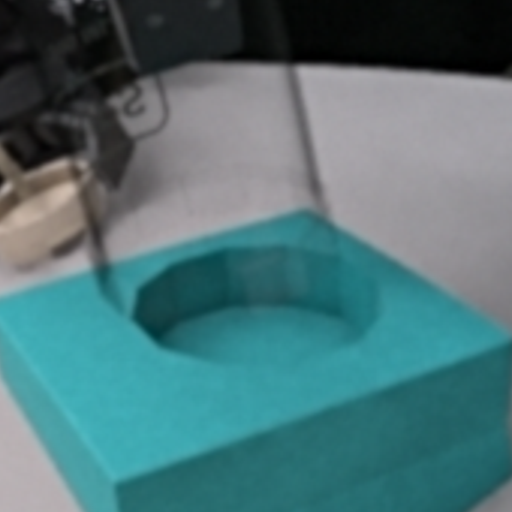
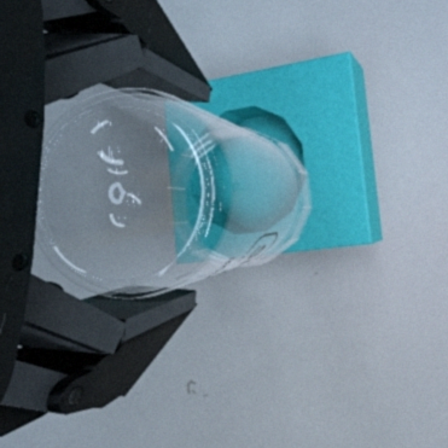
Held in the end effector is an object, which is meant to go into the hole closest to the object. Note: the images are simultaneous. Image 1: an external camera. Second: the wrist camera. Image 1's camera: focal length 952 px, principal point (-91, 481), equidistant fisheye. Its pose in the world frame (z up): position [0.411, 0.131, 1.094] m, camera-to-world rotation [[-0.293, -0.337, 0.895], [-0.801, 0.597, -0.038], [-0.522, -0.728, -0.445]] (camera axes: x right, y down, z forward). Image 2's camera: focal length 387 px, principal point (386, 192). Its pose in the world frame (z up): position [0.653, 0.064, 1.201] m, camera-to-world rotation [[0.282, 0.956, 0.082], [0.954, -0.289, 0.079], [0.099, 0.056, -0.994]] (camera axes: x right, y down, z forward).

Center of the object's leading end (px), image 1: (218, 262)
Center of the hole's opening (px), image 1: (257, 298)
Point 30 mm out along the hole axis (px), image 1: (250, 204)
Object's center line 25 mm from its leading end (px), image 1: (200, 189)
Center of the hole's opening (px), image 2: (245, 170)
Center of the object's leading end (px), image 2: (247, 198)
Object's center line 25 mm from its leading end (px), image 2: (226, 197)
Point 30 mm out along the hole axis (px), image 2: (213, 164)
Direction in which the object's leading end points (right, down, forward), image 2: [0.07, 0.04, 1.00]
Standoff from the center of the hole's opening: 5.9 mm
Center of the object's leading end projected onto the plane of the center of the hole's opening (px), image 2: (252, 198)
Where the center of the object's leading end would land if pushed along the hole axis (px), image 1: (220, 279)
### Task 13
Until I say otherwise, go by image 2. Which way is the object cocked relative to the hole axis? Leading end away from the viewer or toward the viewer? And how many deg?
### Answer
Away, 7.7 degrees
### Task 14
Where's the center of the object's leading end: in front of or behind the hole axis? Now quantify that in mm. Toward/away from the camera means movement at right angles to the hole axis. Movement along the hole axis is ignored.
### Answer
In front, 7.1 mm
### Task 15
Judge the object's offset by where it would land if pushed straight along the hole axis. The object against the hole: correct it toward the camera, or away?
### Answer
away
